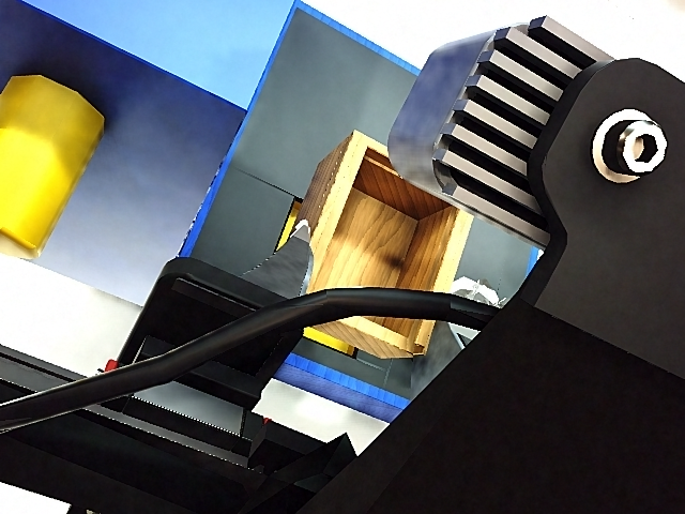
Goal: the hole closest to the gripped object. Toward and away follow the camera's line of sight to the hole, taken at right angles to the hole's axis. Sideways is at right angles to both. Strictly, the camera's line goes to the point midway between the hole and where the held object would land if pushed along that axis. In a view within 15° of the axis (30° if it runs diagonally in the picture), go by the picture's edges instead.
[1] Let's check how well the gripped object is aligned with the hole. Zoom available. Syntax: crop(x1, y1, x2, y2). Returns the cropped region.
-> crop(130, 110, 520, 500)
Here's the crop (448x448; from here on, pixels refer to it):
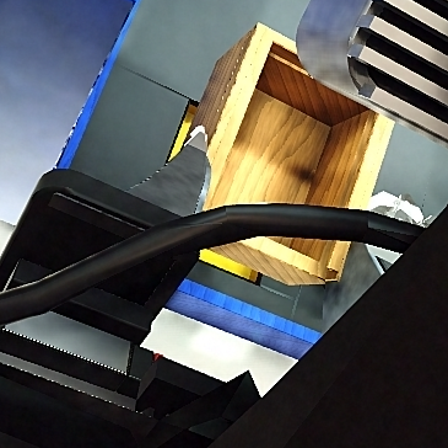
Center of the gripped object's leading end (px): [252, 172]
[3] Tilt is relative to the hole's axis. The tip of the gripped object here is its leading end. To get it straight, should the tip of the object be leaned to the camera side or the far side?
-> Lean it 4° to the camera side.
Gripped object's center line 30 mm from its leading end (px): [294, 154]
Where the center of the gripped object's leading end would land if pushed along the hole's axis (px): [188, 209]
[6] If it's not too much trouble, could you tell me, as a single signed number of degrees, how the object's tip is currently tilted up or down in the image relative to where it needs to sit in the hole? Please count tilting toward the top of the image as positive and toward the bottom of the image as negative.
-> +3°
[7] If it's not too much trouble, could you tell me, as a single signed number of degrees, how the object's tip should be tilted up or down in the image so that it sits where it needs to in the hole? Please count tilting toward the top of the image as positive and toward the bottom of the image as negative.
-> -3°
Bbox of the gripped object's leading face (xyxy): [149, 60, 343, 285]
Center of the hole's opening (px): [223, 191]
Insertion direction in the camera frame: [-0.39, 0.24, 0.89]
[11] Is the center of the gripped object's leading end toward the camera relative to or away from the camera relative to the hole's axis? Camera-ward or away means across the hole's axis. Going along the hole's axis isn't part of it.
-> Toward
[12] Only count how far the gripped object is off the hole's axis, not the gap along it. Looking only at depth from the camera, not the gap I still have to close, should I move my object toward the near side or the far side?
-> Toward the far side.
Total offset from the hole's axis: 16.4 mm
